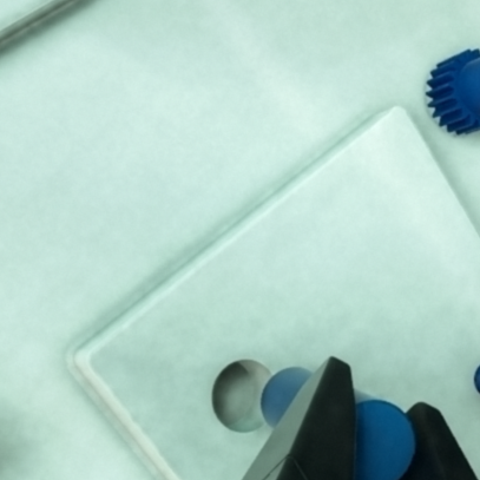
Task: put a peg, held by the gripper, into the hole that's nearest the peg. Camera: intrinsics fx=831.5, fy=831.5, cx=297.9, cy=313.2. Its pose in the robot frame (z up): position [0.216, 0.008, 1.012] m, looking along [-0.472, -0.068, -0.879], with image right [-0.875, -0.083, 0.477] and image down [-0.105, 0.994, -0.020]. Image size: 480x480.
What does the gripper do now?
Tilt the peg's tail end 6° up in the image and 11° farther from the camera, pivoting on its leading end. Move the peg 7 mm closer to the camera. Then push it straight in.
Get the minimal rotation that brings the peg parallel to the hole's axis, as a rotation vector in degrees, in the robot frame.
[6, -12, 0]
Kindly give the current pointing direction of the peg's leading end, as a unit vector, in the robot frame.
[-0.21, -0.10, -0.97]
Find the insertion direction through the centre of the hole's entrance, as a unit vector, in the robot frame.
[0.00, 0.00, -1.00]
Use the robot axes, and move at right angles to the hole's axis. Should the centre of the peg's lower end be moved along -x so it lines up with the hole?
No
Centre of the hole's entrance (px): (246, 396)
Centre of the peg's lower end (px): (294, 401)
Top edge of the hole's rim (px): (251, 360)
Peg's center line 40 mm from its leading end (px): (355, 436)
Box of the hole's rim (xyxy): [212, 360, 277, 431]
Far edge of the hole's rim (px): (277, 400)
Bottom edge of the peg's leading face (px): (287, 436)
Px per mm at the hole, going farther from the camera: 3.9
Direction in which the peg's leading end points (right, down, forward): [-0.28, -0.05, 0.96]
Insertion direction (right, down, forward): [-0.48, 0.02, 0.88]
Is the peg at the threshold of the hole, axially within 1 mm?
No
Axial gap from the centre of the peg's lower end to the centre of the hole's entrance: 12 mm
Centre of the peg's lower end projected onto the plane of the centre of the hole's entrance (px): (270, 397)
